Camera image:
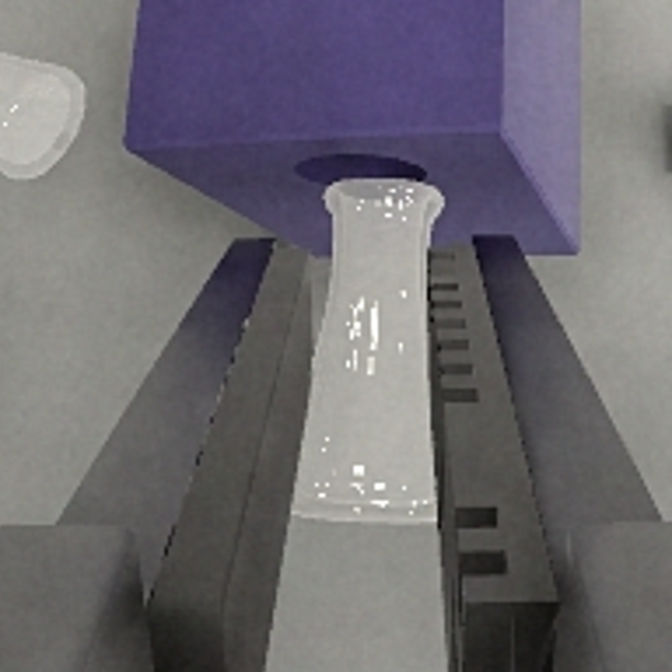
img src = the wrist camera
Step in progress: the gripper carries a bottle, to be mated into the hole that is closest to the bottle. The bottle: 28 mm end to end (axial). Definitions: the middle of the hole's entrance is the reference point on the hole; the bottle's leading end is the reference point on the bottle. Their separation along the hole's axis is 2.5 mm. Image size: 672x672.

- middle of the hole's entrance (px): x=359, y=172
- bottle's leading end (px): x=384, y=189
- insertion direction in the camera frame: [0.05, -0.99, 0.10]
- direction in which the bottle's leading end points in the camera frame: [0.05, -0.99, 0.10]
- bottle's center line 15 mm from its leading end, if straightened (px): x=376, y=361
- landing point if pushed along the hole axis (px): x=385, y=161

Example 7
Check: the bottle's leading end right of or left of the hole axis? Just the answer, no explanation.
right

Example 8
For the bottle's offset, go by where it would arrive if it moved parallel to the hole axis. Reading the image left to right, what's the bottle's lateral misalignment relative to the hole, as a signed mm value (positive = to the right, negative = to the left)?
+2.3 mm

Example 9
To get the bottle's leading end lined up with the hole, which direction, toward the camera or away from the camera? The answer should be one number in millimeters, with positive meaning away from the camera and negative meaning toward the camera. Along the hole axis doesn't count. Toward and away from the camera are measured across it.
4.0

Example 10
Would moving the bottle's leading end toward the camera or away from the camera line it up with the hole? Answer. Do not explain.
away
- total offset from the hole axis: 4.6 mm
